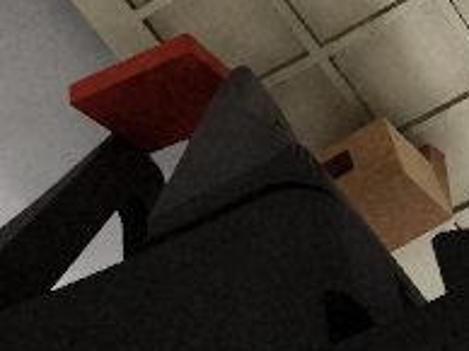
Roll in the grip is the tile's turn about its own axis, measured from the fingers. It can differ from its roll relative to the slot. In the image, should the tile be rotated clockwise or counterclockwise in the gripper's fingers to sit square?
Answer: counterclockwise
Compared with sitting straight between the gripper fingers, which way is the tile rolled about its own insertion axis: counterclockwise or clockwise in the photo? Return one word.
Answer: clockwise
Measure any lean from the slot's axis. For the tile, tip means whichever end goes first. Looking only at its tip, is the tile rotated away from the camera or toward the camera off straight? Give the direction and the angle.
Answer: Away from the camera, 9°
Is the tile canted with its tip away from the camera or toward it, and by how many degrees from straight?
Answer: Tip away from the camera, 9°
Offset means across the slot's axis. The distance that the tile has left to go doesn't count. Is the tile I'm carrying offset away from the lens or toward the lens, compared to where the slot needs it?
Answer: It's offset away from the lens.
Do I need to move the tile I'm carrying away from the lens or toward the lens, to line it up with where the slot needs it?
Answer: I need to move it toward the lens.
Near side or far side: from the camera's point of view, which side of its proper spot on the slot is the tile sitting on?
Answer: Far side
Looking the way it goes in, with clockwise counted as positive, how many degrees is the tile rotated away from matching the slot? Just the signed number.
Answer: +7
